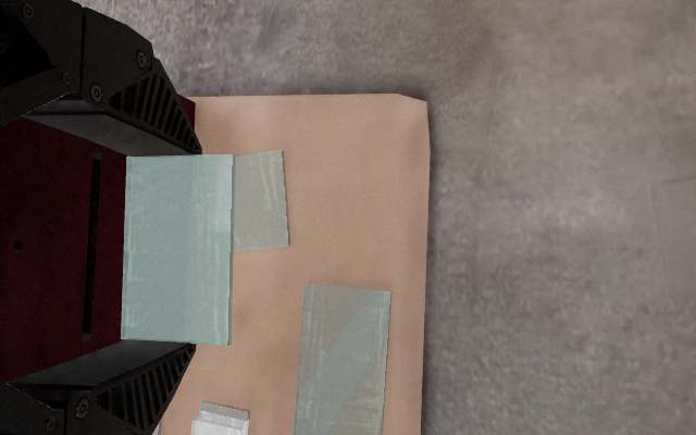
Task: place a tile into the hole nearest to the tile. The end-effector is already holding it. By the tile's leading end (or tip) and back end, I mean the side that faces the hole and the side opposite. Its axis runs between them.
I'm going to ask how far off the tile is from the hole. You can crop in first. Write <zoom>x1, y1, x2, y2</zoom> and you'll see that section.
<zoom>0, 75, 360, 435</zoom>
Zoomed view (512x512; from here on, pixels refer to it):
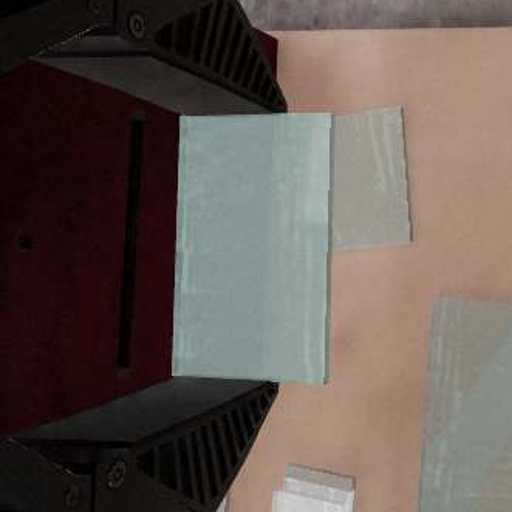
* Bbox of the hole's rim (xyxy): [116, 117, 144, 369]
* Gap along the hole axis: 22 mm
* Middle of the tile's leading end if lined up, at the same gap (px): (193, 245)
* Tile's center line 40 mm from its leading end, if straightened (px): (306, 250)
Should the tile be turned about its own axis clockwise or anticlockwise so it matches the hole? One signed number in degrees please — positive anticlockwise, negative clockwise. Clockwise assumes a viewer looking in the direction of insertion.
-0.8
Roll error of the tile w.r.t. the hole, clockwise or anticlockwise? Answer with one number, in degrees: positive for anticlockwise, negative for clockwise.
0.8
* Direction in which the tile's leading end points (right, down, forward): [-0.98, -0.01, 0.19]
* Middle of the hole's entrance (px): (130, 242)
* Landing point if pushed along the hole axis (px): (115, 241)
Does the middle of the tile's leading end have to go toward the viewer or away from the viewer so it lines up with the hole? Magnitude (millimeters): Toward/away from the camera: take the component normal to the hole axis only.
Away, 6 mm
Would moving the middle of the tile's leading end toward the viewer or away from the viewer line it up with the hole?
Away
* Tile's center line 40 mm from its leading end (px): (314, 247)
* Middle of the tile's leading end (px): (179, 244)
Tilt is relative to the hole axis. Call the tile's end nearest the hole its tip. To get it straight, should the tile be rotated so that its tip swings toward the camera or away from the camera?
Away from the camera
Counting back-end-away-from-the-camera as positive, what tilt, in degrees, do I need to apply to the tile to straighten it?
-5.8 degrees
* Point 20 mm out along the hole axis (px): (187, 245)
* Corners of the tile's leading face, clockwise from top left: (180, 115), (186, 117), (178, 373), (171, 376)
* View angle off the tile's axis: 54.8°
